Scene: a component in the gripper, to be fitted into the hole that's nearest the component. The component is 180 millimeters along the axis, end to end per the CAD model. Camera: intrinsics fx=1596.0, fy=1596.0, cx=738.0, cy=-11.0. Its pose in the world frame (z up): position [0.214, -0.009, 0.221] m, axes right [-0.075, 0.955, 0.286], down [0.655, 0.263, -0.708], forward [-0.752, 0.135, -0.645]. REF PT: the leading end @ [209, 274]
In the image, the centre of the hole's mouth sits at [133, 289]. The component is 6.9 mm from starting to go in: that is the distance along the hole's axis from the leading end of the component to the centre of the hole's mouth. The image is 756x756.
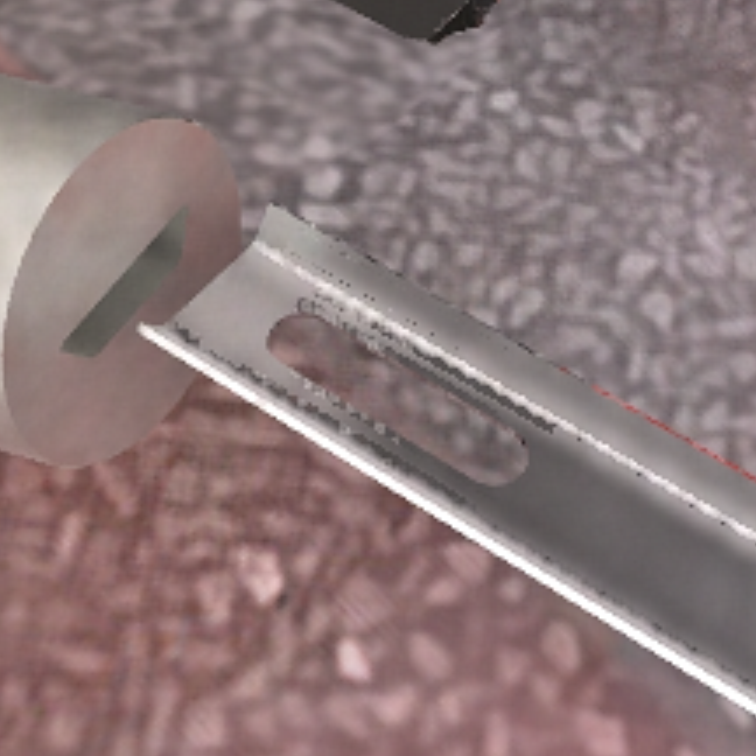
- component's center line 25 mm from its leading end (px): [389, 382]
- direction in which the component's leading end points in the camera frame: [-0.87, -0.42, 0.27]
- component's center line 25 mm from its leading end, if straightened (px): [405, 326]
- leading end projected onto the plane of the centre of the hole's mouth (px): [157, 261]
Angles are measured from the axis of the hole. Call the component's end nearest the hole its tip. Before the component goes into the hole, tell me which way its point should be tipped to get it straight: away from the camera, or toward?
Away
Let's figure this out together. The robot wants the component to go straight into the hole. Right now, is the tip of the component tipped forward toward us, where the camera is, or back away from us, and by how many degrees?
Forward toward us, 5.2 degrees.
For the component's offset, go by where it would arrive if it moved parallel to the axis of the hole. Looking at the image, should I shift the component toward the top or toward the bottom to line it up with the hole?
Shift it toward the bottom of the image.
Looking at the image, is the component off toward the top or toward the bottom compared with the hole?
It's off toward the top of the image.
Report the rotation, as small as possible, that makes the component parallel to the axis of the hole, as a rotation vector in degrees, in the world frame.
[11, -6, 8]
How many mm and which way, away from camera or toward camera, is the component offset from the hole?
3 mm away from the camera.
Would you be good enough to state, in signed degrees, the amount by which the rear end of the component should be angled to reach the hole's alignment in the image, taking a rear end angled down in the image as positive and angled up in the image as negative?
-13.9°
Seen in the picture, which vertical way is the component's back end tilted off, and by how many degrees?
Down, 13.9°
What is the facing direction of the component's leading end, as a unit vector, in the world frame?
[-0.41, -0.90, -0.13]
